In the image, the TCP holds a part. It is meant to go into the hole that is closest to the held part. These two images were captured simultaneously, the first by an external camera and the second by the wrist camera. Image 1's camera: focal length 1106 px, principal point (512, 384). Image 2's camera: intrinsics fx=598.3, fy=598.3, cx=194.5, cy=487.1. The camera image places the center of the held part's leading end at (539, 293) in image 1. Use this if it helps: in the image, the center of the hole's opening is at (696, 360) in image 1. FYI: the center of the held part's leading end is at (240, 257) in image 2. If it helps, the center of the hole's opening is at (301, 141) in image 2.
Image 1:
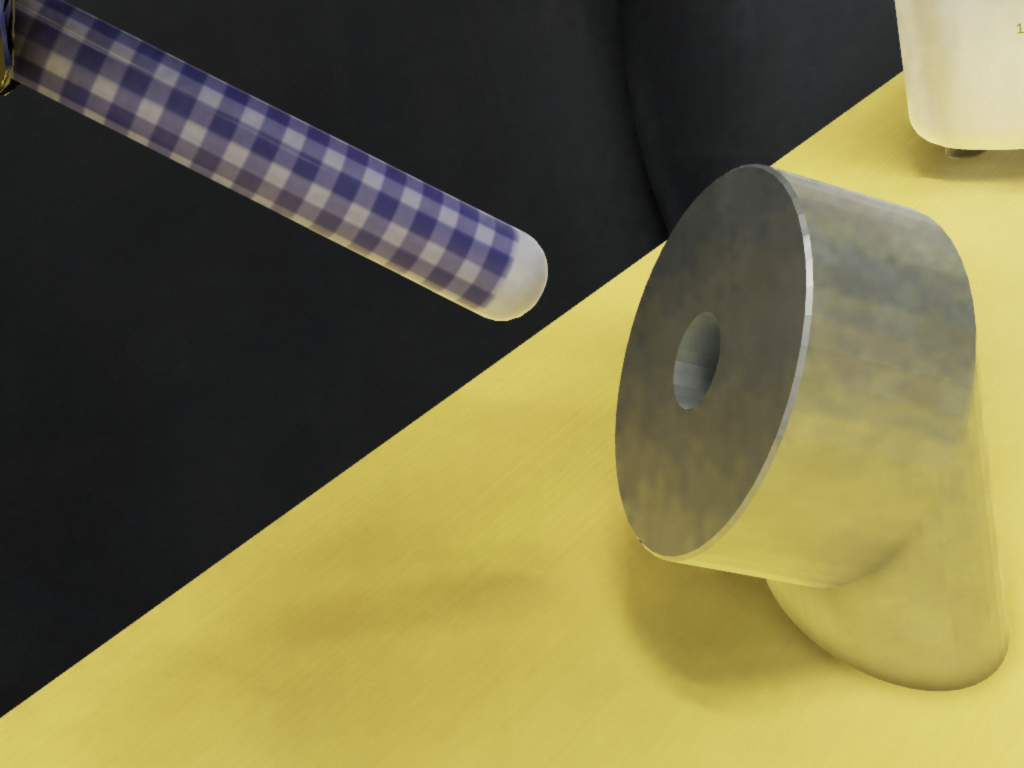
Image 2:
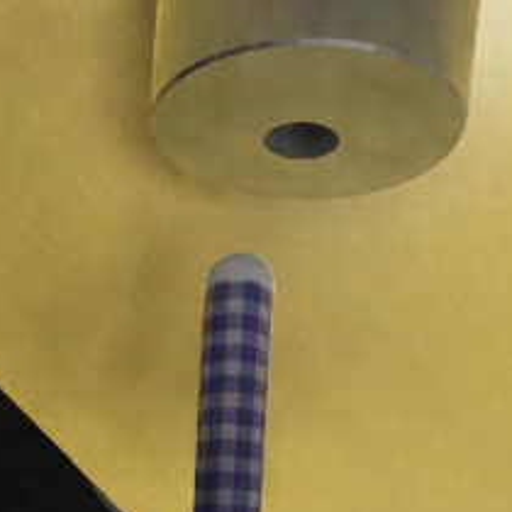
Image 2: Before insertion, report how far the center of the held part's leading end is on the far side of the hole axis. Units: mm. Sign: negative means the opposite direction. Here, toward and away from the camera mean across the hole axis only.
-2
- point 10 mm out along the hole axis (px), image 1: (633, 345)
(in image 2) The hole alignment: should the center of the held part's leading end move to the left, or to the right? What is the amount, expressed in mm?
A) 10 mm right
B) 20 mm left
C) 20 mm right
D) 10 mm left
A
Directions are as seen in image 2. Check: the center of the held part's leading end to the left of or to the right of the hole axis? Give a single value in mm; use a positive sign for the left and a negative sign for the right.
+10
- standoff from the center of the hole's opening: 23 mm
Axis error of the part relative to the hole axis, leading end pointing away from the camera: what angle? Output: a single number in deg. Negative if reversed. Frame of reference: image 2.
+14
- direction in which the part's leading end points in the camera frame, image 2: [0.06, -0.99, 0.15]
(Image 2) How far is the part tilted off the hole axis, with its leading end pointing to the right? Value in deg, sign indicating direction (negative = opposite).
-2
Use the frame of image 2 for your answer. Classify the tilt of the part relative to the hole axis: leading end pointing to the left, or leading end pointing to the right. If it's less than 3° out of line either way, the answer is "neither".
neither
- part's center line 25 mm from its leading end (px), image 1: (390, 215)
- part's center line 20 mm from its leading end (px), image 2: (234, 356)
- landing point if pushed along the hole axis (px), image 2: (250, 133)
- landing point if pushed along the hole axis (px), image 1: (678, 327)
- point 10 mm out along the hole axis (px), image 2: (296, 195)
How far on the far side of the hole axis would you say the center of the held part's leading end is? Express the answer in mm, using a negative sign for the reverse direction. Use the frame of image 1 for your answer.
+9
